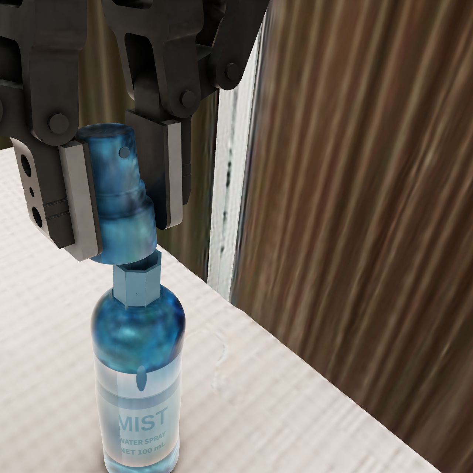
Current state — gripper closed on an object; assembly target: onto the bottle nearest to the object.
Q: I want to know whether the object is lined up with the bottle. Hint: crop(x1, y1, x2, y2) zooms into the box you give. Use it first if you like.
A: crop(0, 100, 250, 350)
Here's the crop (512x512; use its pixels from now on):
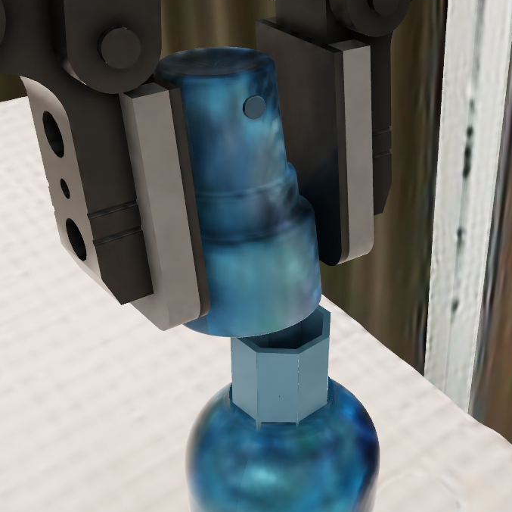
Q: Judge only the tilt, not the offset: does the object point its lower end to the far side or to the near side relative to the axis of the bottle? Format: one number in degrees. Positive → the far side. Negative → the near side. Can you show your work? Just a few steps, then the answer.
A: If it were straight, the object would be seen about 53° from end-on
It's seen about 60° from end-on
Its back end leans 60 - 53 = 7° to the far side, so its lower end points to the near side
=> -7
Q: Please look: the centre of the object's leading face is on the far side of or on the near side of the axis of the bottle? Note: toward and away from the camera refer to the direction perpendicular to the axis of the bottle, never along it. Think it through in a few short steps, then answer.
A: Lower end at (247, 302), bottle at (281, 321)
Gap along the axis ≈ 11.7 mm
Pushed straight on, it lands at (249, 355)
Its miss has a component of 32.4 px to the near side
Scale that way ≈ 3.49 px/mm
Offset = 32.4 / 3.49 = 9.3 mm
=> near side
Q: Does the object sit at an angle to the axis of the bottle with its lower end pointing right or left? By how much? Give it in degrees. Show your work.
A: Lower end at (247, 302)
30 mm back along its center line: (229, 134)
If it were straight, that would be at (241, 143)
The difference has a component of 11.9 px left
At about 6.74 px/mm, that's 11.9 / 6.74 = 1.8 mm
Its back end leans asin(1.8 / 30) = 3° that way, so its lower end points right
=> 3 deg right
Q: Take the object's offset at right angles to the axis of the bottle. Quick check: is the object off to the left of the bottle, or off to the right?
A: It's off to the left.
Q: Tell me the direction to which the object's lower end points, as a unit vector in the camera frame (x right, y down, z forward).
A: [-0.03, 0.87, 0.49]
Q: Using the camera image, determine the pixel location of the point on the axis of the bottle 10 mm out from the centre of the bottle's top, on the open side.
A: (280, 277)
